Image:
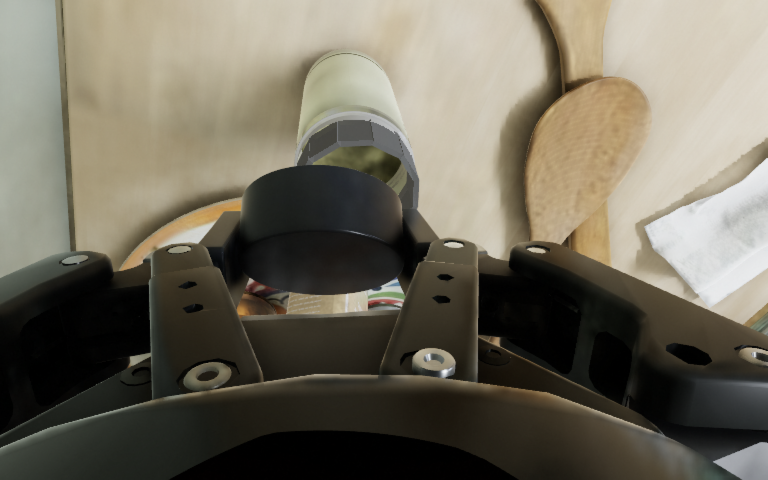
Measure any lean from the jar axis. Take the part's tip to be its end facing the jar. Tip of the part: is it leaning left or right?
Right.
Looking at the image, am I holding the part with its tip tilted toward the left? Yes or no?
No
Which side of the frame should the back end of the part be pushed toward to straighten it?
Right
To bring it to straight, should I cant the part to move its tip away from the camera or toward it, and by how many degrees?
Tip away from the camera, 27°
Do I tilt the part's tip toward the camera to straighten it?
No.
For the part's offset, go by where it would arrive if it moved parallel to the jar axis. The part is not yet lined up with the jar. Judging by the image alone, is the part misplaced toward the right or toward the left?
Toward the left
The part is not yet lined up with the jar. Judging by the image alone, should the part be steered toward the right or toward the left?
Toward the right
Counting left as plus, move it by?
-11.6 mm
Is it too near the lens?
Yes
